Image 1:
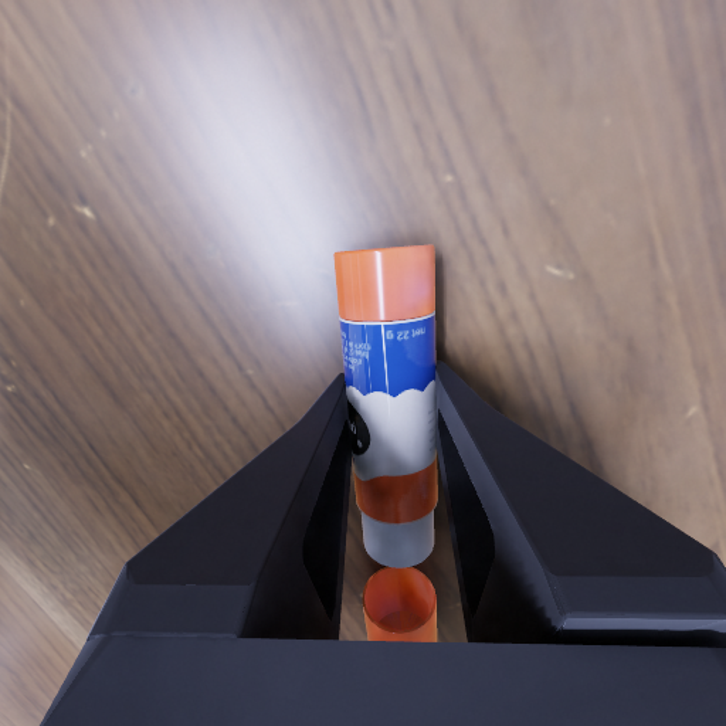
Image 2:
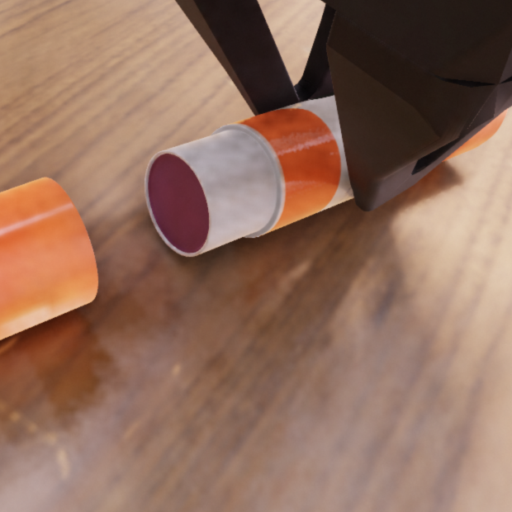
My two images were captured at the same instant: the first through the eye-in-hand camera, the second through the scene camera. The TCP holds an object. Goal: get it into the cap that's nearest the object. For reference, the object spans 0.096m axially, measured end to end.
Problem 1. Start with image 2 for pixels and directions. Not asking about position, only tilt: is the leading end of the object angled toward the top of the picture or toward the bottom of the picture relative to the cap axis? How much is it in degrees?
up, 1°
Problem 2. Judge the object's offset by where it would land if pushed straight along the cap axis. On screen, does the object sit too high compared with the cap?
No
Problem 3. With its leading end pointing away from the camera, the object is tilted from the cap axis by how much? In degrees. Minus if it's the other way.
0
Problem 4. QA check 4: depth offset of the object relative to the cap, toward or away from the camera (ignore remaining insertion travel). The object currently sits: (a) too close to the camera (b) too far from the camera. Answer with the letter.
a
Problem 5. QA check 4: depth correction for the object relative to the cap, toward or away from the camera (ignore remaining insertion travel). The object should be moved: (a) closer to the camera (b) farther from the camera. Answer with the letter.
b
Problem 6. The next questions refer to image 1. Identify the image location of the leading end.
[398, 538]
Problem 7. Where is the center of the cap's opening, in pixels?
[398, 595]
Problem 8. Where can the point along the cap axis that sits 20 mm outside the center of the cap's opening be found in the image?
[395, 553]
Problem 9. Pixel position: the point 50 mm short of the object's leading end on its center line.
[391, 406]
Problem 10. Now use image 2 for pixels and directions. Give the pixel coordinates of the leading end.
[174, 205]
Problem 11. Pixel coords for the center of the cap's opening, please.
[64, 241]
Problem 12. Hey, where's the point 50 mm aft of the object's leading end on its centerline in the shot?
[336, 147]
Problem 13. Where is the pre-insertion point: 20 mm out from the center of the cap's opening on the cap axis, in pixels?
[145, 210]
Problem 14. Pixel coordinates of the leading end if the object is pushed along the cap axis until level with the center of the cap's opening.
[68, 246]
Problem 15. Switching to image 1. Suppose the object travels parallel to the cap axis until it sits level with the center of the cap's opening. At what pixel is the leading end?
[403, 596]
